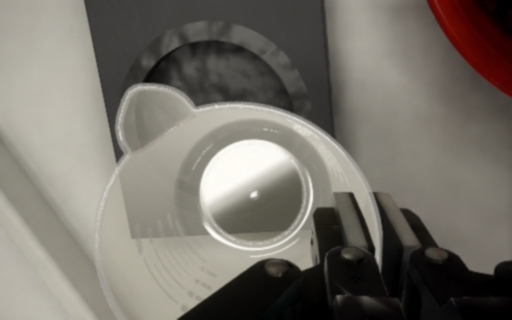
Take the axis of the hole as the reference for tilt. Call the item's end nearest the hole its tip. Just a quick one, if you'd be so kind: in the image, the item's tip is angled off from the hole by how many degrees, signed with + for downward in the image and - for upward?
+10°

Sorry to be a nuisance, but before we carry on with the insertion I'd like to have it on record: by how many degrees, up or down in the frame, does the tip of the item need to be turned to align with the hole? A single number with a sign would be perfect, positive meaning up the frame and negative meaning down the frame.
+10°

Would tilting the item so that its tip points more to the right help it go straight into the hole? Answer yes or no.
yes

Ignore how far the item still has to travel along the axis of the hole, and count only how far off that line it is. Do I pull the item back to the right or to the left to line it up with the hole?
left

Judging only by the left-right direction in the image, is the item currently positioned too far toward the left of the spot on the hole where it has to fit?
No

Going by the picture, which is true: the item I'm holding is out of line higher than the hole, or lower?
lower
